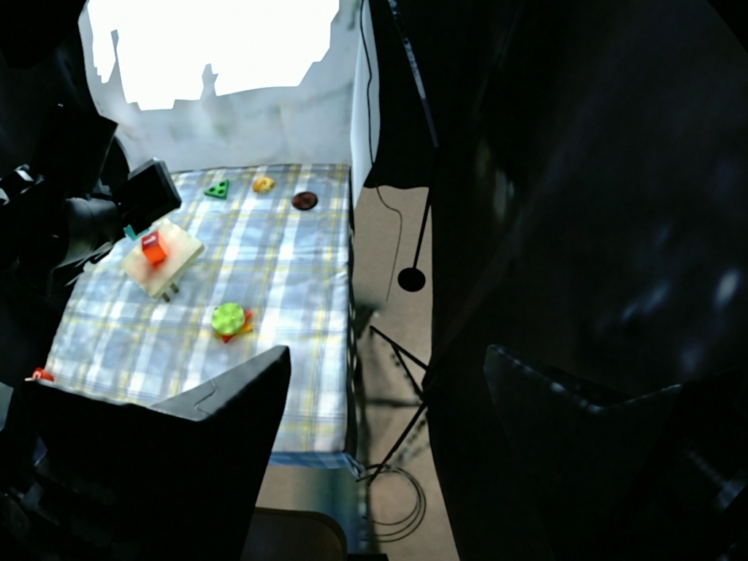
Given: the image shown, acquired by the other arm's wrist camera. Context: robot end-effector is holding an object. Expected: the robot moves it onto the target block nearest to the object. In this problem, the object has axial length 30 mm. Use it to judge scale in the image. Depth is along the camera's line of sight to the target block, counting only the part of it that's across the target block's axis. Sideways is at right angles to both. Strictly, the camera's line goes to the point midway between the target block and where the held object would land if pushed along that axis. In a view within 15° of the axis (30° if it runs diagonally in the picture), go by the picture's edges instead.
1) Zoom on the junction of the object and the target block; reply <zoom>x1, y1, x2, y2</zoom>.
<zoom>100, 190, 200, 290</zoom>
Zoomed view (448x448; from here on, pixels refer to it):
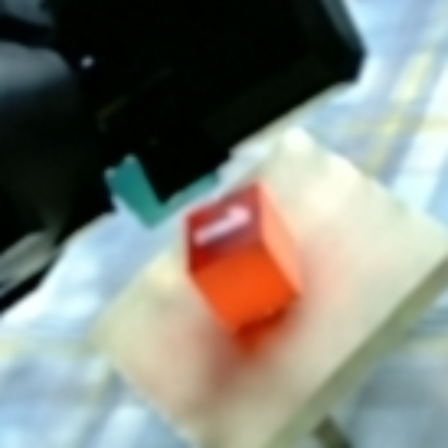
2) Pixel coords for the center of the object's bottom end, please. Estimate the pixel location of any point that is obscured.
[182, 176]
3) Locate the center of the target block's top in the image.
[222, 226]
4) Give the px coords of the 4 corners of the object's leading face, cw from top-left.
[144, 171], [214, 122], [222, 182], [149, 233]
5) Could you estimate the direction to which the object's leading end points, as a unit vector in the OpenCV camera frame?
[0.09, 0.48, 0.87]
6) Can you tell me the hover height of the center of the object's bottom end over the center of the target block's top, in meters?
0.0272
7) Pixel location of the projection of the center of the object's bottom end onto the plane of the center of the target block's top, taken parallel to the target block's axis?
[219, 234]
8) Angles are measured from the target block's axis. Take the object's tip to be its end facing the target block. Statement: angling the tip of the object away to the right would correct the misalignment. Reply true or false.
false
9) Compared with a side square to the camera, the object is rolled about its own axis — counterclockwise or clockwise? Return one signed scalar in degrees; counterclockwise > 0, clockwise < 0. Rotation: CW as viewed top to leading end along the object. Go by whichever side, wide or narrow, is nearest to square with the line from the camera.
-23.1
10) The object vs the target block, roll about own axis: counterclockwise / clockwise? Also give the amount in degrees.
3.0 deg counterclockwise
